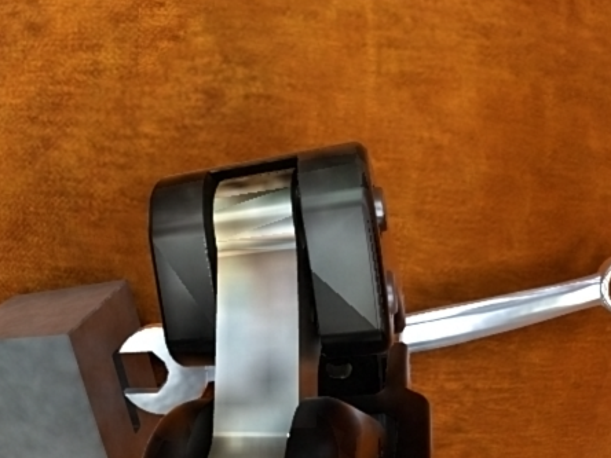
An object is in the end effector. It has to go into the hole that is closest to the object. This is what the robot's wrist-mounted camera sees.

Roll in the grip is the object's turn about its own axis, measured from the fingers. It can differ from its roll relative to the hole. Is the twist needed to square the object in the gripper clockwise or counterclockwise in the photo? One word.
counterclockwise
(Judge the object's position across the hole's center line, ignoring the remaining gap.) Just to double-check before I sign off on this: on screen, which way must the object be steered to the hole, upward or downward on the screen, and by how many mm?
Downward, 6.1 mm
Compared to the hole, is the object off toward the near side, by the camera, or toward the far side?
Toward the near side, 4.5 mm.
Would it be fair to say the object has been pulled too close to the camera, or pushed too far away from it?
pulled
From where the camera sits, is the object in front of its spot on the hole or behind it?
in front
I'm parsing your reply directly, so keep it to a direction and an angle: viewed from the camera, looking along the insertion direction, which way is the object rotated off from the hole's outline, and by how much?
clockwise 9°
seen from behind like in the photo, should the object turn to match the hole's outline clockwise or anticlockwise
anticlockwise
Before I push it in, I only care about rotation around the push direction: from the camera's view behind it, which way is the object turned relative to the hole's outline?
Clockwise
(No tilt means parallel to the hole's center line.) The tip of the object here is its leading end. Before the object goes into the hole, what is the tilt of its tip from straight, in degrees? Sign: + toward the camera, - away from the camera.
+6°
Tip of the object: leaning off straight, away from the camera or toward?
Toward
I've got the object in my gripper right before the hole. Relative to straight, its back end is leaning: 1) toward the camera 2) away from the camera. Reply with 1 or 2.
2
